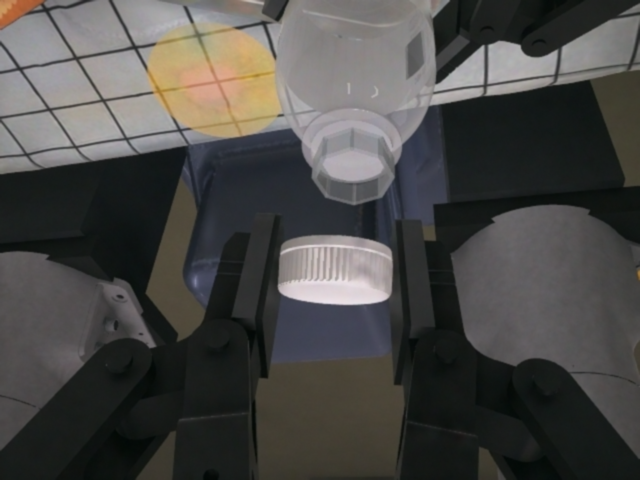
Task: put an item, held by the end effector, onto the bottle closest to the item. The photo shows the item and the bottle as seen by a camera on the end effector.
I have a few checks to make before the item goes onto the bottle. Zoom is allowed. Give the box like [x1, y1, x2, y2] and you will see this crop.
[210, 110, 450, 350]
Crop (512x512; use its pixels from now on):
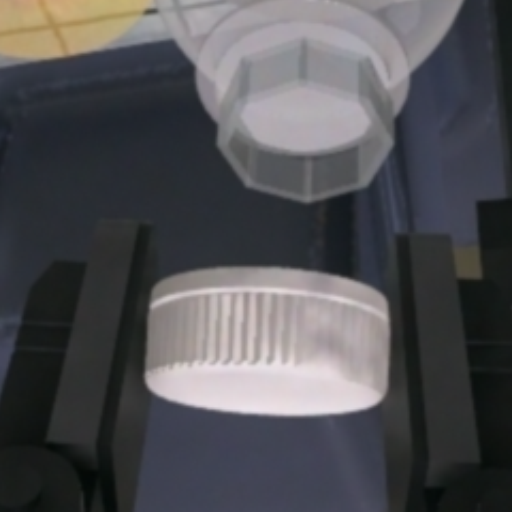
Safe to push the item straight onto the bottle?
No. Tilt the item's rear end 22 degrees toward the camera, pivoting on its leading end. Shift the item 3.7 mm right and 1.8 mm away from the camera. Then slide it straight on.
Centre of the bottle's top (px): (305, 143)
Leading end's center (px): (269, 299)
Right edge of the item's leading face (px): (388, 305)
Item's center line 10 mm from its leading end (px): (265, 379)
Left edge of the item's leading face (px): (151, 293)
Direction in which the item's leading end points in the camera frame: [0.06, -0.96, 0.27]
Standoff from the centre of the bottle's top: 28.7 mm
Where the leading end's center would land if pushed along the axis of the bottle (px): (279, 133)
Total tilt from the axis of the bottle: 22 degrees
